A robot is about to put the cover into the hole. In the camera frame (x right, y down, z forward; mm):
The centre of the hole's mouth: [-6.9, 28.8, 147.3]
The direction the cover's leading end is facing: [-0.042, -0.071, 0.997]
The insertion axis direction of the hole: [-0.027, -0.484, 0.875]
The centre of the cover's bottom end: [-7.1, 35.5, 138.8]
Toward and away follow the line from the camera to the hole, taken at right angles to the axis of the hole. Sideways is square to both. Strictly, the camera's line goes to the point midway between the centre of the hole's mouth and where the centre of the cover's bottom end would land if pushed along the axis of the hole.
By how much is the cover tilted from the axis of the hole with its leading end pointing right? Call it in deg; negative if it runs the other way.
0
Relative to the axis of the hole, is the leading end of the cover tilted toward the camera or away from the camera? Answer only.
away
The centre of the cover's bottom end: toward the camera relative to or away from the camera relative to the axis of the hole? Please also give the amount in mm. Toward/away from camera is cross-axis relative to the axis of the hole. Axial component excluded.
away, 1.8 mm
